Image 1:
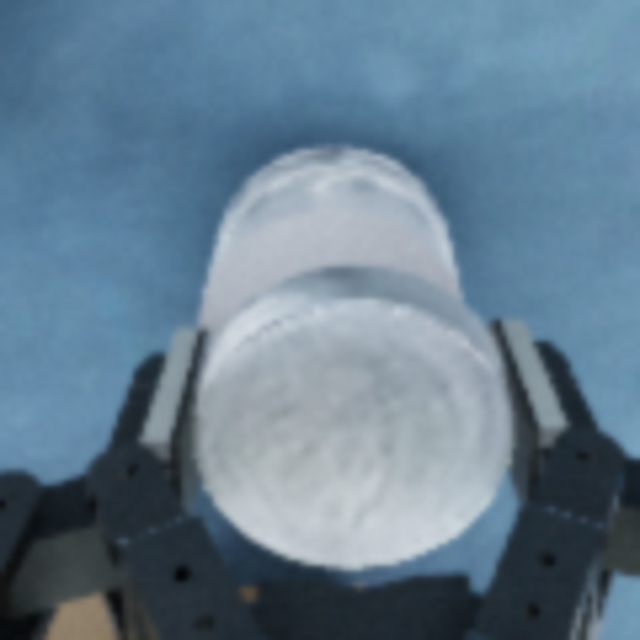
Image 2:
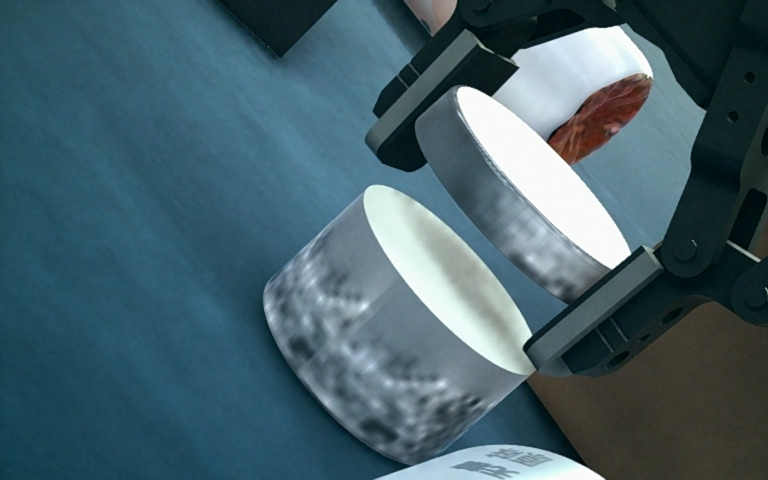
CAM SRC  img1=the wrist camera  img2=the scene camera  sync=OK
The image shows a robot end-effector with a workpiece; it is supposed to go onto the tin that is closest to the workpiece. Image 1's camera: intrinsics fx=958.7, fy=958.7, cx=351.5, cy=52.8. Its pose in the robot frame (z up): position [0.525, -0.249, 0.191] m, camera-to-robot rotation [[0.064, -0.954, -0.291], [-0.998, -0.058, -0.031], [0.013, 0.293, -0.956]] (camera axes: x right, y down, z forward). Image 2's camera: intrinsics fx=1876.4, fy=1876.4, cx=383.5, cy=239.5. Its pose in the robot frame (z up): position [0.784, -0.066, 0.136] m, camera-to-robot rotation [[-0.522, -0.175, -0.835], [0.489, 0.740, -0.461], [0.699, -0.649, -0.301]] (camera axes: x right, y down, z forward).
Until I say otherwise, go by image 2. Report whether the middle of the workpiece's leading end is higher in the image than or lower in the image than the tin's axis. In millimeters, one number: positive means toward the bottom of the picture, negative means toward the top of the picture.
-2.5
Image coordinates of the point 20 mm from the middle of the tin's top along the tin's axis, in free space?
(513, 222)
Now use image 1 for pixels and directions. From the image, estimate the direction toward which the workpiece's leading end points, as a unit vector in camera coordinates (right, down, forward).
[-0.03, -0.29, 0.96]
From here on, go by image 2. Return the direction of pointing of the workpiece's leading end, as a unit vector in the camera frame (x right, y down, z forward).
[-0.69, 0.66, 0.29]
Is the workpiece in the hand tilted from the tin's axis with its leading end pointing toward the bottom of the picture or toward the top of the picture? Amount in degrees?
Down, 1°
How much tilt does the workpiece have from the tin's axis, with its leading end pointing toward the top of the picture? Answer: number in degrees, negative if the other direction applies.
-1
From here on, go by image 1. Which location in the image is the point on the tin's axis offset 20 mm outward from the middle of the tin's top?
(331, 387)
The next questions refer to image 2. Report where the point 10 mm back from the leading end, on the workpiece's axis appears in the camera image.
(538, 184)
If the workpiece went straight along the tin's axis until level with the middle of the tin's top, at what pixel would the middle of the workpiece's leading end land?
(449, 266)
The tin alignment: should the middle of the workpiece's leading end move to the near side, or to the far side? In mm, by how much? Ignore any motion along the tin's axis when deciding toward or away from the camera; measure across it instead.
Near side, 4.9 mm
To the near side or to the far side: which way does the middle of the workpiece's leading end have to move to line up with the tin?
Near side
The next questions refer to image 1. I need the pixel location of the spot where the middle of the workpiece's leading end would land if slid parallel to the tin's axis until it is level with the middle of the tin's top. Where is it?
(351, 344)
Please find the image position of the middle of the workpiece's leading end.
(352, 400)
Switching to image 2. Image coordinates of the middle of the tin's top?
(452, 277)
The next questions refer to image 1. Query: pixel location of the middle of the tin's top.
(332, 330)
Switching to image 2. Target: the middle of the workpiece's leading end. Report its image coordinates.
(508, 212)
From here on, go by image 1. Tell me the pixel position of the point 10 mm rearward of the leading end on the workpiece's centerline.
(354, 434)
